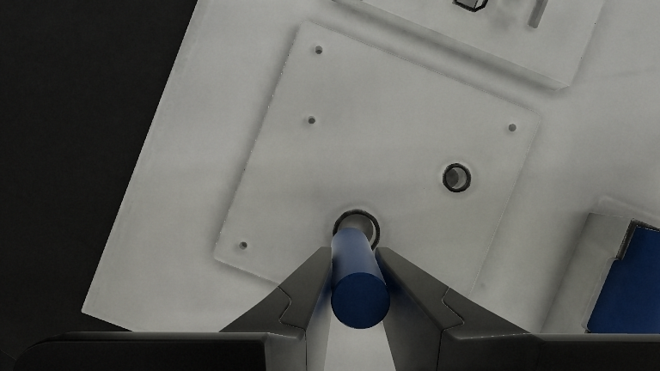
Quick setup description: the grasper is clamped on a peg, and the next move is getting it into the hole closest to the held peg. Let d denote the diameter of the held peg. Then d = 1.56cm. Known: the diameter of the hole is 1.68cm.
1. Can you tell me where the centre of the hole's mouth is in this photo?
(356, 233)
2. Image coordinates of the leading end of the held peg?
(349, 245)
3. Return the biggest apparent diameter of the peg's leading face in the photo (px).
37
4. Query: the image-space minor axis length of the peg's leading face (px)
36
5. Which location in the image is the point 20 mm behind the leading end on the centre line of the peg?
(353, 262)
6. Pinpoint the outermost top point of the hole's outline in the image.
(356, 214)
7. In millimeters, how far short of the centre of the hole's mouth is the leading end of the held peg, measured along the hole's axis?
Unclear from nearly end-on: roughly 1 to 16 mm. A side view would settle it.
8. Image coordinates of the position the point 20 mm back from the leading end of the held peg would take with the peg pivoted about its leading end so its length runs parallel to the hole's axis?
(354, 257)
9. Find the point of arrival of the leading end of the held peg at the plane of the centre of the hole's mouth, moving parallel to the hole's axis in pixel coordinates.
(348, 242)
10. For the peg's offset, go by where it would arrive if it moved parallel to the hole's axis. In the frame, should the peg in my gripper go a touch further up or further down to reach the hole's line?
up
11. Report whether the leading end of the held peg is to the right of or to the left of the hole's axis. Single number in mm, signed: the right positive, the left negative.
-3.4
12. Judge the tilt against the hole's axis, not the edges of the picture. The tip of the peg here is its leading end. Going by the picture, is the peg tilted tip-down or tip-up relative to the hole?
tip-up
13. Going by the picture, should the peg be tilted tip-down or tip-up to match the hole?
tip-down
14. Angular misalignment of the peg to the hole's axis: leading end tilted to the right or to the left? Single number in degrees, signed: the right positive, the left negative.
1
